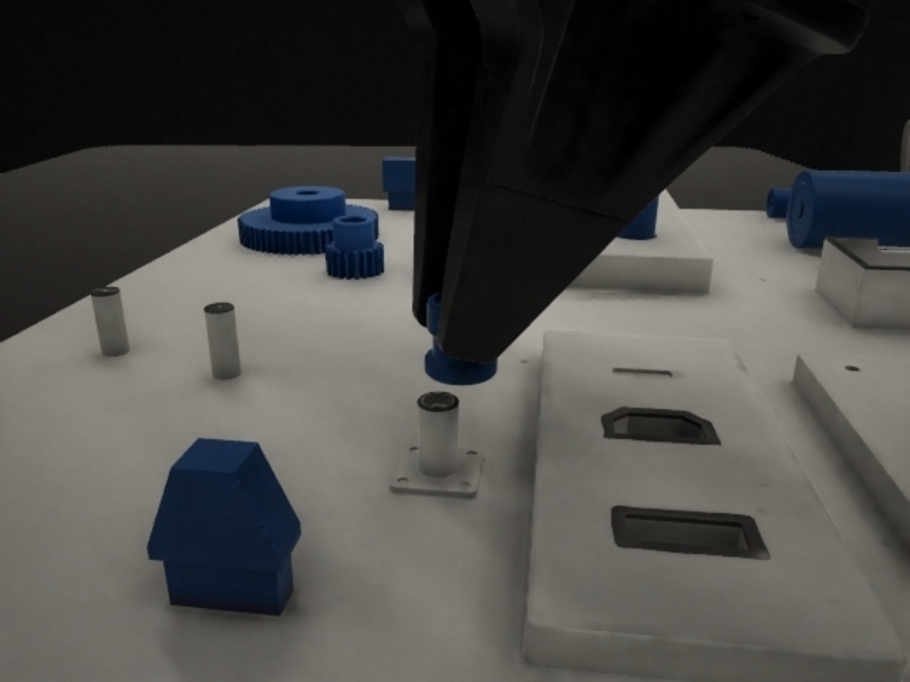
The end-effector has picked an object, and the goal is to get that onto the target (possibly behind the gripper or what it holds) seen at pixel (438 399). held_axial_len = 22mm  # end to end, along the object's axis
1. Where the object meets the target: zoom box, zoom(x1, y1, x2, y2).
zoom(370, 290, 540, 460)
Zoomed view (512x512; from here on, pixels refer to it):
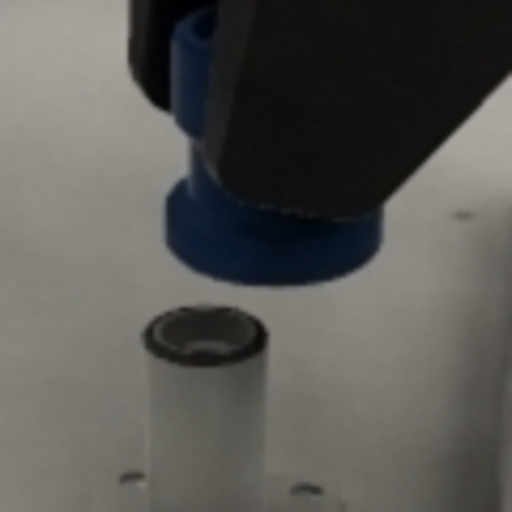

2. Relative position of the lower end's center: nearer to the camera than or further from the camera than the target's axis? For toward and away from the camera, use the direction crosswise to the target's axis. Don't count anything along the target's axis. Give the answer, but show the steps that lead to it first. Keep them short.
Lower end at [273, 244], target at [205, 330]
Gap along the axis ≈ 5.6 mm
Pushed straight on, it lands at [273, 320]
Its miss has a component of 9.9 px further from the camera
Scale that way ≈ 6.6 px/mm
Offset = 9.9 / 6.6 = 1.5 mm
Answer: Further
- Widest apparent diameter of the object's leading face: 218 px
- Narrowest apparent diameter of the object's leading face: 88 px
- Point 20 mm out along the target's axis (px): [203, 46]
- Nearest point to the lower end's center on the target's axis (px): [204, 253]
